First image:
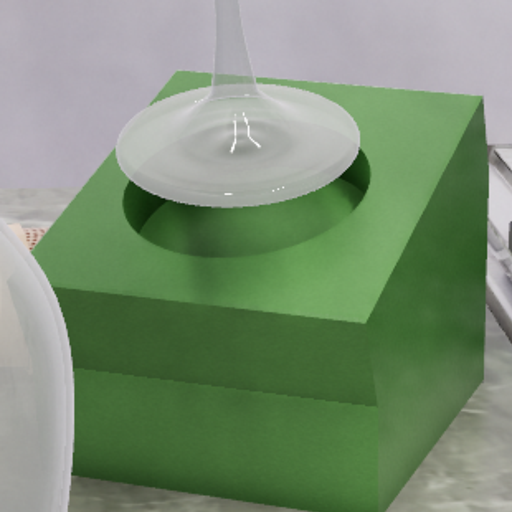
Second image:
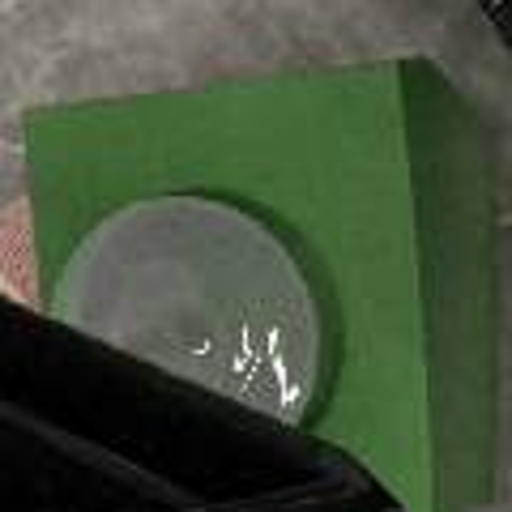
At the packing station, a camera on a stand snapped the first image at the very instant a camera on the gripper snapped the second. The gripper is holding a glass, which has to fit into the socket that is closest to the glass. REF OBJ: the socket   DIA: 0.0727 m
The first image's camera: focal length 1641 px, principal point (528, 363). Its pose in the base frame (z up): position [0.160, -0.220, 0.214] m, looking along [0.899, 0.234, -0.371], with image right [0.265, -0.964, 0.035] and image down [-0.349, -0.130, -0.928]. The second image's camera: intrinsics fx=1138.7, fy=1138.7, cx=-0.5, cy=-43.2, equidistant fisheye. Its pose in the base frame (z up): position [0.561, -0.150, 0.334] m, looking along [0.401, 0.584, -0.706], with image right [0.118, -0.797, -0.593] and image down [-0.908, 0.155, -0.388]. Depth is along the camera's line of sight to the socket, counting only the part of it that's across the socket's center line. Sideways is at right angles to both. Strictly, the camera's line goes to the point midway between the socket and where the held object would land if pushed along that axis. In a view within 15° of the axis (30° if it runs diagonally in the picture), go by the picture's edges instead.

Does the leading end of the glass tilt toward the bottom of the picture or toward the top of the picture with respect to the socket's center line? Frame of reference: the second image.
Down
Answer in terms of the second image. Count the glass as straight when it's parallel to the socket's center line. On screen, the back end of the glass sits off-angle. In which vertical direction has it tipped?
Up
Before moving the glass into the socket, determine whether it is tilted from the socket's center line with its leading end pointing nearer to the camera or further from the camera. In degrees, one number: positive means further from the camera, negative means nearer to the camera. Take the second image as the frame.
5
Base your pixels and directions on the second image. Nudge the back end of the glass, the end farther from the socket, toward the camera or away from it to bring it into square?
Away from it
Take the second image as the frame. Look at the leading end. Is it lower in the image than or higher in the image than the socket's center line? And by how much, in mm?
Higher, 1 mm
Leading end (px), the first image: (240, 149)
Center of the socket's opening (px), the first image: (247, 184)
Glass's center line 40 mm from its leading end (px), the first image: (228, 20)
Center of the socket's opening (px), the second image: (205, 333)
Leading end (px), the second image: (181, 341)
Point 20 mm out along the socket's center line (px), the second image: (166, 350)
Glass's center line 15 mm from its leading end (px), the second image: (153, 349)
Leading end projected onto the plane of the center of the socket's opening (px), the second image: (203, 331)
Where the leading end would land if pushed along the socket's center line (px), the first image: (246, 183)
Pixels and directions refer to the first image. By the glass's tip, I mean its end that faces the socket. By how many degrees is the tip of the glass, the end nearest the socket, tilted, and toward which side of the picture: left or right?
5° to the left
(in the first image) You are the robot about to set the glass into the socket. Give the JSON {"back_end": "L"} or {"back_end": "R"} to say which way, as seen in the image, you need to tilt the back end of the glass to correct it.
{"back_end": "L"}
